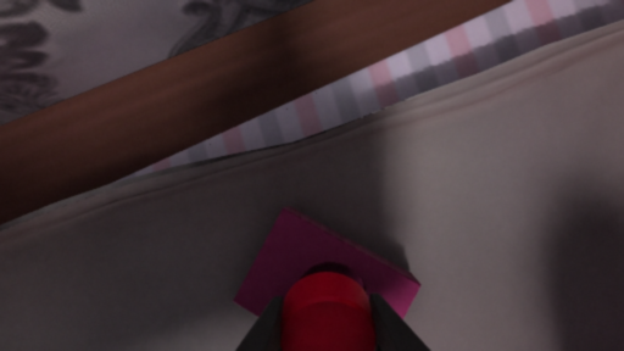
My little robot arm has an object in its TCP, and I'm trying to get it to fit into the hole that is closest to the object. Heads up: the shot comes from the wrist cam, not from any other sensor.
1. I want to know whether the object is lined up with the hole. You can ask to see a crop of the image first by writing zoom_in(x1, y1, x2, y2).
zoom_in(210, 171, 390, 351)
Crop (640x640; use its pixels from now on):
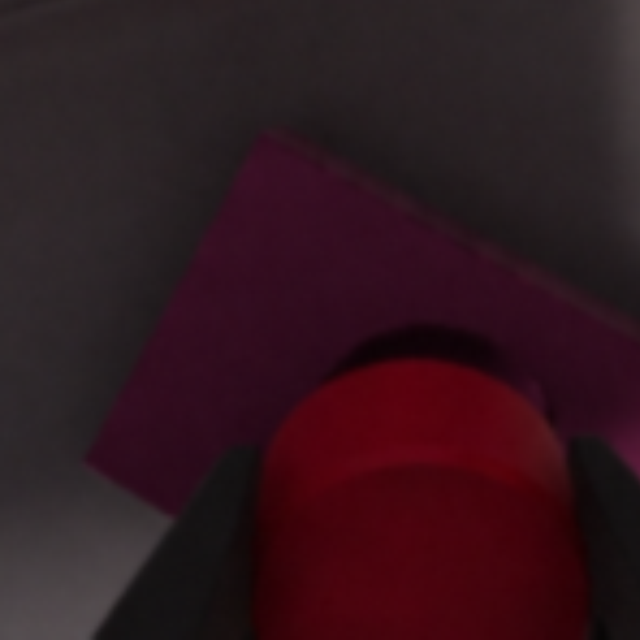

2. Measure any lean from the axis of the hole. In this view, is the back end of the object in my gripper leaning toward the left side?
No

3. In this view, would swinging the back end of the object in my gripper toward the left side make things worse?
No

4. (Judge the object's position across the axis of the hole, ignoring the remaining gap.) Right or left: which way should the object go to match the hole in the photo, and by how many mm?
Right, 1 mm

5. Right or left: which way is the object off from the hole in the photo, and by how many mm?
Left, 1 mm

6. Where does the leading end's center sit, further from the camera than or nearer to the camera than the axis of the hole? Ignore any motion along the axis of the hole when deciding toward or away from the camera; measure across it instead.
nearer

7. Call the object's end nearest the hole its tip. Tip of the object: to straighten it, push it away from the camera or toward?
Away

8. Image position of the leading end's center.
(414, 498)

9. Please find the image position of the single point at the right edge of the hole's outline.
(560, 477)

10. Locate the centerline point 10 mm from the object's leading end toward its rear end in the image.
(418, 574)

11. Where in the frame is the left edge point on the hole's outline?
(303, 434)

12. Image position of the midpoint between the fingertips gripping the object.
(414, 490)

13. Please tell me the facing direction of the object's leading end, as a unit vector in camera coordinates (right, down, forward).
[0.01, -0.24, 0.97]

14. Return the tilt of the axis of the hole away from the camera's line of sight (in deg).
18 degrees

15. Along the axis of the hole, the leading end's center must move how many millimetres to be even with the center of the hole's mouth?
31 mm

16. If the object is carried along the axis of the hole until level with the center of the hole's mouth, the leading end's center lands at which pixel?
(427, 404)
